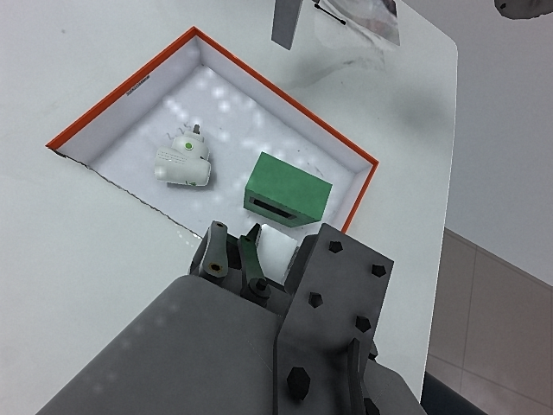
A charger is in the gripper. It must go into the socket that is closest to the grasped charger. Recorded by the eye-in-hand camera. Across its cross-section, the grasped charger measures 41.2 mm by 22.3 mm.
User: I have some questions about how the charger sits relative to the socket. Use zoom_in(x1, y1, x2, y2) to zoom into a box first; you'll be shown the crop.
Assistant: zoom_in(230, 190, 340, 300)
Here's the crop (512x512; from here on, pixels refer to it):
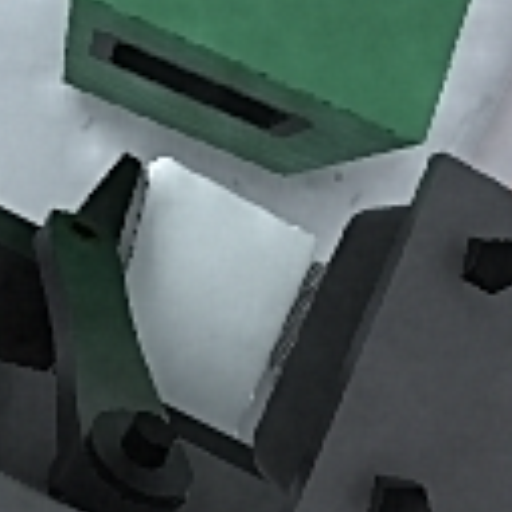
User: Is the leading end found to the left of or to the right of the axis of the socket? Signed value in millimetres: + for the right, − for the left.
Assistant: 17
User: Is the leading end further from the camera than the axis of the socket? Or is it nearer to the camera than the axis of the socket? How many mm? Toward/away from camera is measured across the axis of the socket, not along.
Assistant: Can't tell exactly from this view: probably between 5 mm further and 22 mm further. A closer look or another angle would help.
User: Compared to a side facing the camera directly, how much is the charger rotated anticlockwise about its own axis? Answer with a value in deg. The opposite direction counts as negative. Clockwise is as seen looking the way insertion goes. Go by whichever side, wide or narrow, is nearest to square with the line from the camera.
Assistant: -12
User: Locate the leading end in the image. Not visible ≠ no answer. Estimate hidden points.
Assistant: [232, 200]
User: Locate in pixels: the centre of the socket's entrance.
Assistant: [196, 88]
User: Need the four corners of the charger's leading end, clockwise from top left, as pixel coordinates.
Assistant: [148, 163], [163, 153], [325, 241], [293, 241]
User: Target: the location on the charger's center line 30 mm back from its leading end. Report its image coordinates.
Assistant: [174, 320]
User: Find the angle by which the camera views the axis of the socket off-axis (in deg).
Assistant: 77°
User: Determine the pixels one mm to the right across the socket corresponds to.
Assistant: 4.4
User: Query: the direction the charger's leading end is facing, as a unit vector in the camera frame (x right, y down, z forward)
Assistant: [0.44, -0.85, 0.29]
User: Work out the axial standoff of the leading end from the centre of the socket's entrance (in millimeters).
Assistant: 20 mm
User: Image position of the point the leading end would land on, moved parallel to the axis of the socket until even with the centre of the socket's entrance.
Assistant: [262, 123]
